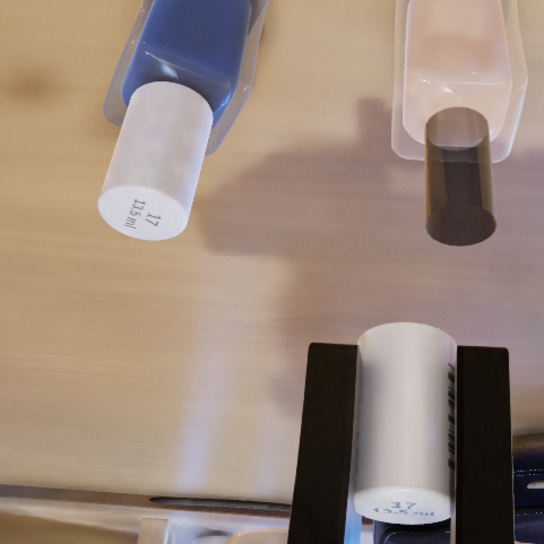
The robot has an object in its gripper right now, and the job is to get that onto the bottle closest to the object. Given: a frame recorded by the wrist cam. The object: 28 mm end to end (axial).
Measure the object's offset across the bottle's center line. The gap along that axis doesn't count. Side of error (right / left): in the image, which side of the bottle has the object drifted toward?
Left

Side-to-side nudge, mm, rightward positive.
10.0 mm

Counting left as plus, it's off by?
10.0 mm

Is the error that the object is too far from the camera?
Yes

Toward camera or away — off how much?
4.6 mm away from the camera.

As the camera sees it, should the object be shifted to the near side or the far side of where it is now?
the near side
